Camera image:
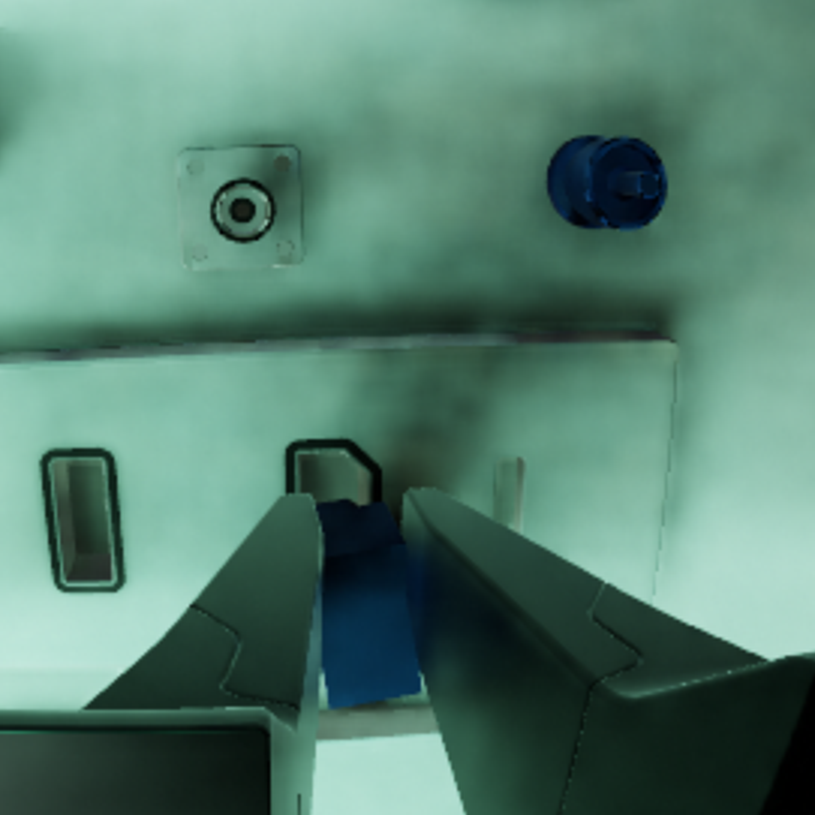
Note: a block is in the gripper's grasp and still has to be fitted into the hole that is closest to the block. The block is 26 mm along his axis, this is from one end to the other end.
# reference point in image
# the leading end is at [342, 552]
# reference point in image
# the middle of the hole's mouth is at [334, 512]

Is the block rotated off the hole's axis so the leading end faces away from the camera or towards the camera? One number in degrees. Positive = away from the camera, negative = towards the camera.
2
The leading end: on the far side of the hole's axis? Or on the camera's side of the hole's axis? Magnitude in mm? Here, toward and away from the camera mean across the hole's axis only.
6 mm to the far side
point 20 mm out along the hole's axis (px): [351, 567]
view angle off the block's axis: 23°
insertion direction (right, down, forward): [-0.01, -0.26, 0.97]
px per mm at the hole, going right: 6.8
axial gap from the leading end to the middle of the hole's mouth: 1 mm
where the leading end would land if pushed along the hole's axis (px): [342, 550]
